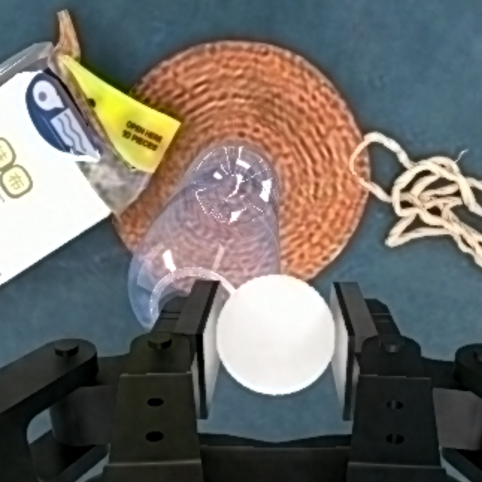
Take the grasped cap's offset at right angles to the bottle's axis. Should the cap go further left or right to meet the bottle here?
left
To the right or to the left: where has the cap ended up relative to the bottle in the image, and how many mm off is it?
To the right, 24.1 mm
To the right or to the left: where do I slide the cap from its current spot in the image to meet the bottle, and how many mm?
To the left, 24.1 mm
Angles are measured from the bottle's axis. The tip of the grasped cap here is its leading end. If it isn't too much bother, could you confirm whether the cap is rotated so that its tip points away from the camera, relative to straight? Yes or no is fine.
Yes
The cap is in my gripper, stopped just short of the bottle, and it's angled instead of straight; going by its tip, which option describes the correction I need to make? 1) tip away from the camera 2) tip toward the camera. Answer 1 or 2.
2
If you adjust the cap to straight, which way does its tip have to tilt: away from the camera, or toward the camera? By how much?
Toward the camera, 20.4 degrees
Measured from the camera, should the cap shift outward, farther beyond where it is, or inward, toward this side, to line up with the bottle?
Outward
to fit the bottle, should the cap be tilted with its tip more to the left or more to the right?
left
